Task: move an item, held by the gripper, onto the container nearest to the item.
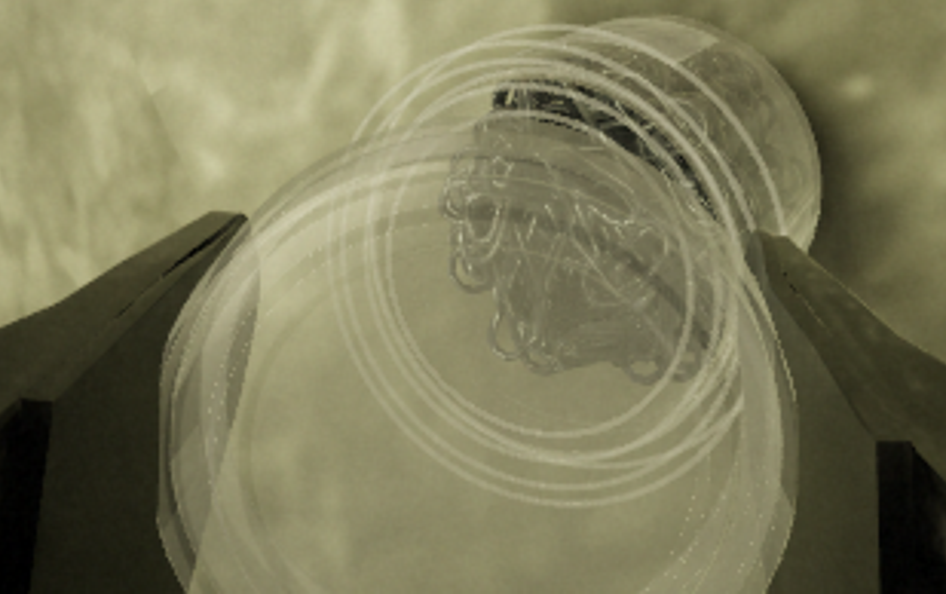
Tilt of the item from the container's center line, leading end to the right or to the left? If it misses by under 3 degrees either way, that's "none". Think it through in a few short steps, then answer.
Leading end at [484, 402]
10 mm back along its center line: [475, 456]
If it were straight, that would be at [437, 448]
The difference has a component of 35.8 px to the right
At about 10.04 px/mm, that's 35.8 / 10.04 = 3.6 mm
Its rear end leans asin(3.6 / 10) = 21° that way, so its leading end points to the left
Answer: Left

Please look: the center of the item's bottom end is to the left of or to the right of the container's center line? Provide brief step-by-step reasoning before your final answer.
Leading end at [484, 402], container at [530, 277]
Gap along the axis ≈ 30.8 mm
Pushed straight on, it lands at [594, 298]
Its miss has a component of 64.4 px to the right
Scale that way ≈ 7.64 px/mm
Offset = 64.4 / 7.64 = 8.4 mm
Answer: Right

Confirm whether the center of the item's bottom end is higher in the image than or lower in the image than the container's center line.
Lower

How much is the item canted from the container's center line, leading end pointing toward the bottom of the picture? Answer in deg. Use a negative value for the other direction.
-3
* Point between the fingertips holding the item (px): [499, 213]
